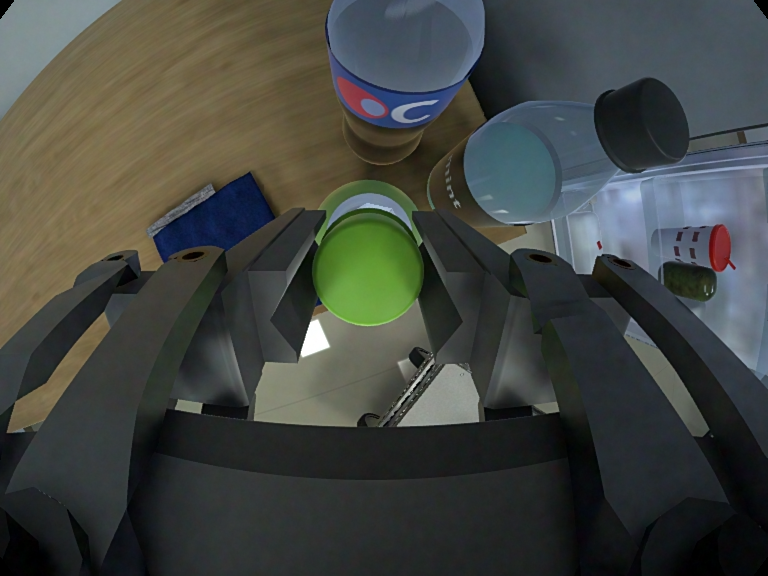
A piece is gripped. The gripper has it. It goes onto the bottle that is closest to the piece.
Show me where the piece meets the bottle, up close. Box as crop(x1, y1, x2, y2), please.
crop(240, 140, 440, 340)
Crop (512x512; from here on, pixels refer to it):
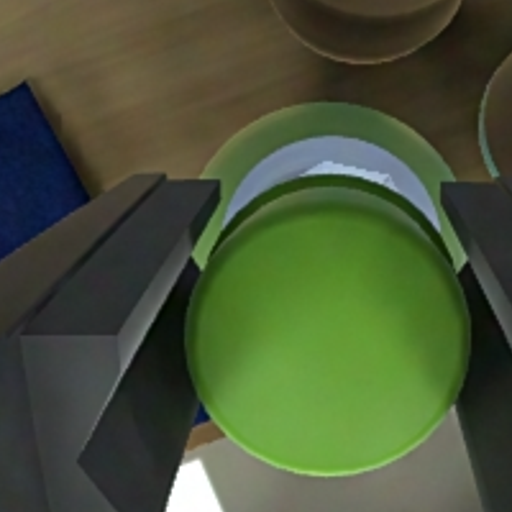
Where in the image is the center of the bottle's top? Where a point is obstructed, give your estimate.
(339,245)
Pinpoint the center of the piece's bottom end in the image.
(329,301)
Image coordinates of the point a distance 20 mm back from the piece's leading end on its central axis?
(327,341)
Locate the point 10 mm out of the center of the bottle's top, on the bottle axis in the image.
(342,245)
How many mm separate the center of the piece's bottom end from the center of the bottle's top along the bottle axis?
Hard to tell when looking along the axis: about 15 to 29 mm. A look from the side would help.
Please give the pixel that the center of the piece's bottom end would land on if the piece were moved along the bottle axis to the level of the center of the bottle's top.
(325,291)
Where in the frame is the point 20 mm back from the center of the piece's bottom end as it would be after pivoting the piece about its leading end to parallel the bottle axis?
(335,314)
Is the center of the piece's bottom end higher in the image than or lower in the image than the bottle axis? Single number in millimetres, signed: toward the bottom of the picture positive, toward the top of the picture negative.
+7.3
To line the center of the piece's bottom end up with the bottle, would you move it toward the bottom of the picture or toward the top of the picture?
Up
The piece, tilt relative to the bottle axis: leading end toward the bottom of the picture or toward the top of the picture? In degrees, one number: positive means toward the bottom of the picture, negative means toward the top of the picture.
-8
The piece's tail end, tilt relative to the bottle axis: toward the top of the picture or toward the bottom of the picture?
Down
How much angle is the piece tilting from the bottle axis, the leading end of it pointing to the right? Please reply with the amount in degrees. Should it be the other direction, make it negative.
+2
